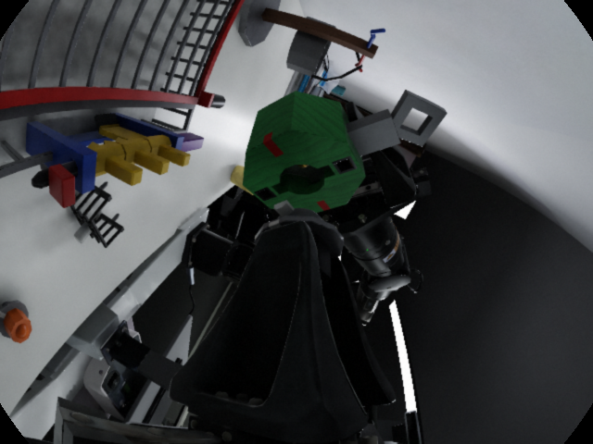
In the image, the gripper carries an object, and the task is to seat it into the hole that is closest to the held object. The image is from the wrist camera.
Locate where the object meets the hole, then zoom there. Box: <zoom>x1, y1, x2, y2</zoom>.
<zoom>250, 110, 380, 240</zoom>
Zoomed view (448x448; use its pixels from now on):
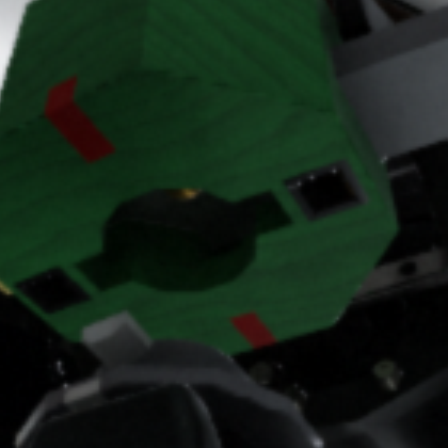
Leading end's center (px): (172, 387)
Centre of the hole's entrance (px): (180, 243)
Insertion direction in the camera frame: [0.05, -0.85, 0.52]
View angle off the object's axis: 50.7°
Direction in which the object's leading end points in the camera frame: [0.04, -0.77, 0.63]
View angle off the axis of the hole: 48.5°
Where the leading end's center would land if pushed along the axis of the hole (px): (178, 244)

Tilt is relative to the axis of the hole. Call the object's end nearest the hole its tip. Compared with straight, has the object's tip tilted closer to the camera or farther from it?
Farther from the camera.
